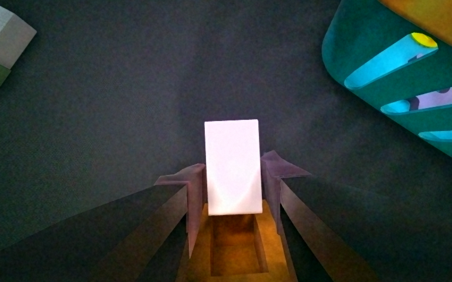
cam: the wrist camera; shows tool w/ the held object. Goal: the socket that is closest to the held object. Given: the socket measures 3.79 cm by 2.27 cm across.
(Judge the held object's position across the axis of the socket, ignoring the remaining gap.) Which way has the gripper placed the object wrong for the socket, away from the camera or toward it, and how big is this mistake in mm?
Away from the camera, 8.8 mm.
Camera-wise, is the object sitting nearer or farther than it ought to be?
farther
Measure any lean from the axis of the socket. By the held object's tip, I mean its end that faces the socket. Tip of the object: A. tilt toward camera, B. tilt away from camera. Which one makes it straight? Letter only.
B
